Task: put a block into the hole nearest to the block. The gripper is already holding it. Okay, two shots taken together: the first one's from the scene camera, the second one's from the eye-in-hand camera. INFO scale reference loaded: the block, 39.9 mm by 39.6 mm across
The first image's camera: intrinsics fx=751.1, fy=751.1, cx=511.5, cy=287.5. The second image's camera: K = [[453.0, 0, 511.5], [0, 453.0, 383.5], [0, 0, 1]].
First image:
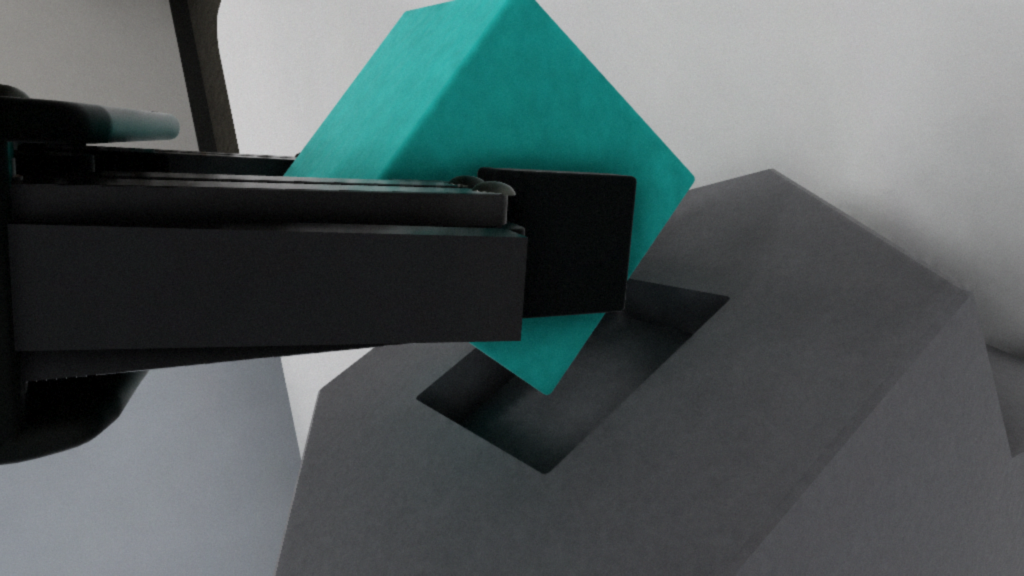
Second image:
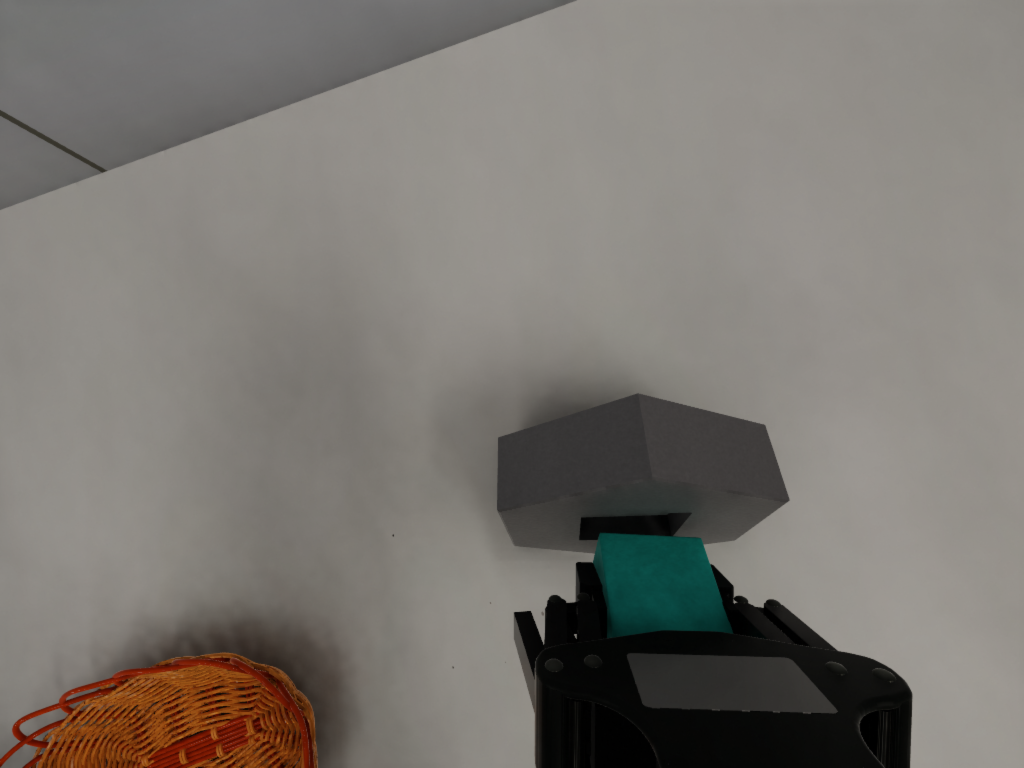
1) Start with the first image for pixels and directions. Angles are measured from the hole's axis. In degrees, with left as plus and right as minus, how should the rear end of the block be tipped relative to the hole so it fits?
-19°
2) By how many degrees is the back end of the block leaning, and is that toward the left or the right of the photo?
19°, toward the left.
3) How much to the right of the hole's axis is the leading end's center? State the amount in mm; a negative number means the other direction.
6.2
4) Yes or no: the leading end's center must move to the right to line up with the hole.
No
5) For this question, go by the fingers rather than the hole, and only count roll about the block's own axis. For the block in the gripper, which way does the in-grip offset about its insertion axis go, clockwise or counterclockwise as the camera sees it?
clockwise
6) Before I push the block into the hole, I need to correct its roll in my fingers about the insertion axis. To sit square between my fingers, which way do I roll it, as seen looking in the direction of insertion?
Counterclockwise
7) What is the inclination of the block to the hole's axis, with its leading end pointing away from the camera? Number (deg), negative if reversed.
11
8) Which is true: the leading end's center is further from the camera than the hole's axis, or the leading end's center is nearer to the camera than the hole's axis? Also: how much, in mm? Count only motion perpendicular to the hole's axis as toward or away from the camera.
7.3 mm further
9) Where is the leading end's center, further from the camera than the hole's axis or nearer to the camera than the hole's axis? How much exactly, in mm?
7.3 mm further
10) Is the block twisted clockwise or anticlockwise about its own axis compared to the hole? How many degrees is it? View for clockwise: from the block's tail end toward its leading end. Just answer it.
7° clockwise
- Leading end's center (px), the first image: x=555, y=259
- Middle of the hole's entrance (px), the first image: x=561, y=351
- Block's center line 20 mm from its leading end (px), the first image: x=472, y=189
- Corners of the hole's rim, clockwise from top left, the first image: x=414, y=398, x=571, y=268, x=732, y=297, x=545, y=475
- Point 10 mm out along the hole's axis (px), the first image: x=536, y=304
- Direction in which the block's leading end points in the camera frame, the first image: [0.67, 0.53, 0.52]
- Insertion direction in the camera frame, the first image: [0.44, 0.80, 0.41]
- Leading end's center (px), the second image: x=640, y=562
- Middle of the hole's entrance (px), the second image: x=630, y=527
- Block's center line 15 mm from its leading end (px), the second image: x=647, y=597
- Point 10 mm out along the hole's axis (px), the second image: x=633, y=553
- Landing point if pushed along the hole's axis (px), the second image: x=636, y=532
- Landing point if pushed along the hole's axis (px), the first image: x=583, y=316
